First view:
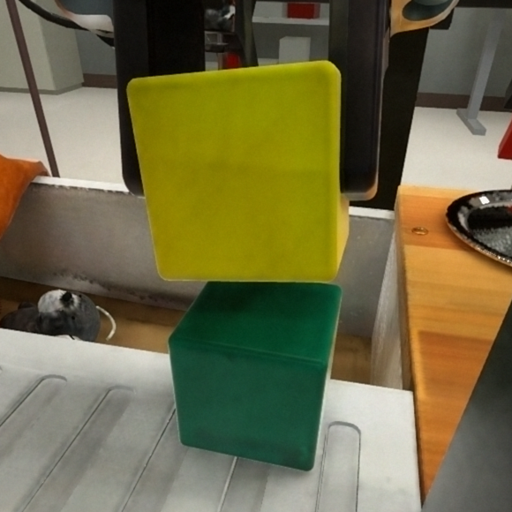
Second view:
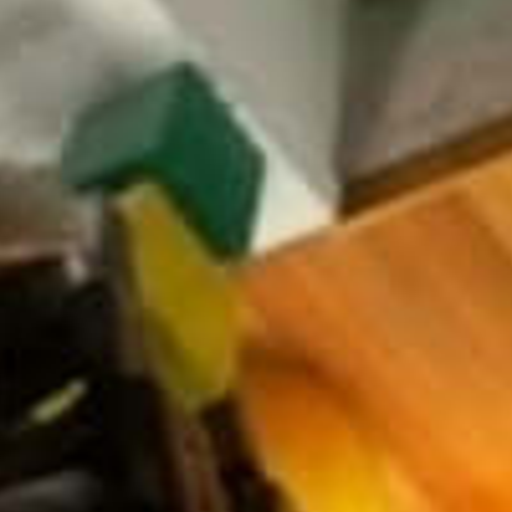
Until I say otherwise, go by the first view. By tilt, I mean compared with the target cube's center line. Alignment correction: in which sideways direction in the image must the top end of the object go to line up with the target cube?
Right
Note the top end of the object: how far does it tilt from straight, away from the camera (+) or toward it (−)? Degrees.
11.8°
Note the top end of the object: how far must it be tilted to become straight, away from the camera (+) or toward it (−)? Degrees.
-11.8°
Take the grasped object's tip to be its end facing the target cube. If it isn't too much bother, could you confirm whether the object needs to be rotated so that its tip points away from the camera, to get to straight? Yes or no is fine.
Yes
